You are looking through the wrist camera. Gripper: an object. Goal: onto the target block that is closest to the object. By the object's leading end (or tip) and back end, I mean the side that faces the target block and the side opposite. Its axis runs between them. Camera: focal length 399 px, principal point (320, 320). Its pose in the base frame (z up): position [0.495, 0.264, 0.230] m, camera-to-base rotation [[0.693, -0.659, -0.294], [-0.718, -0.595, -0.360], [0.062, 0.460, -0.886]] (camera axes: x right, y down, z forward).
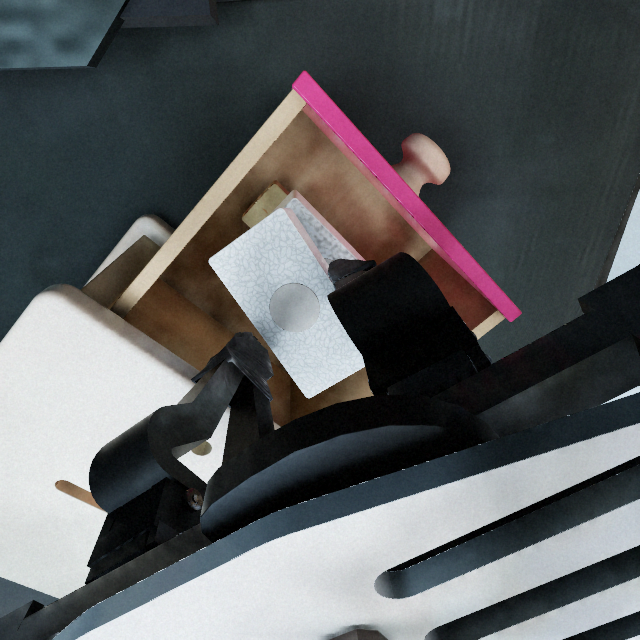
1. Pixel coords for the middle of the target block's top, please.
(322, 280)
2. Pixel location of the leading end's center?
(301, 298)
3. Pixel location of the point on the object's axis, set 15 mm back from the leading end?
(297, 306)
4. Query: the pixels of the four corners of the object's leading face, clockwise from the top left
(222, 254), (290, 206), (378, 341), (311, 380)
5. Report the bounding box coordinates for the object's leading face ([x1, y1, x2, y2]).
[222, 206, 378, 380]
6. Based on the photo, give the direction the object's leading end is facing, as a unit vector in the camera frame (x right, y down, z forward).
[0.08, -0.26, 0.96]
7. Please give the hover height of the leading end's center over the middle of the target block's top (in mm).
9.3
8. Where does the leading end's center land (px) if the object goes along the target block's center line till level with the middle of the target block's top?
(301, 290)
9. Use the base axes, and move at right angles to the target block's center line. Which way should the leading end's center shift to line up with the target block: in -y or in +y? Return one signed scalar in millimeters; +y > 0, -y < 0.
-3.9
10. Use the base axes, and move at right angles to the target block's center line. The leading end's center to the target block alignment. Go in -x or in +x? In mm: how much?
10.3 mm +x
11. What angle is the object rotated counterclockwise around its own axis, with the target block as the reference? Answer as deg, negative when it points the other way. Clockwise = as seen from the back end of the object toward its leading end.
-11
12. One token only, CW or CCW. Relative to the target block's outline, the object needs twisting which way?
CCW
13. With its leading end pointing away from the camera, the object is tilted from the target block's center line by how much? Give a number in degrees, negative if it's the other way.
13
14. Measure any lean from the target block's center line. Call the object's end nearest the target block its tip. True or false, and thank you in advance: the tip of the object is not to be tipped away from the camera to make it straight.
True
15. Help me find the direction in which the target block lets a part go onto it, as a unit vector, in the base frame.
[0.00, 0.00, -1.00]
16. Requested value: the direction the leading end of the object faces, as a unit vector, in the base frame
[-0.06, -0.25, -0.97]
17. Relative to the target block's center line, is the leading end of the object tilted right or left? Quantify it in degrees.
7° right
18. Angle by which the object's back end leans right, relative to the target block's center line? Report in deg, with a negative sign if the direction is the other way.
-7
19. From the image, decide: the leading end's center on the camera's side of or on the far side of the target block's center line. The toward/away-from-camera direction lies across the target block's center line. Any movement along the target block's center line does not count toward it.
far side
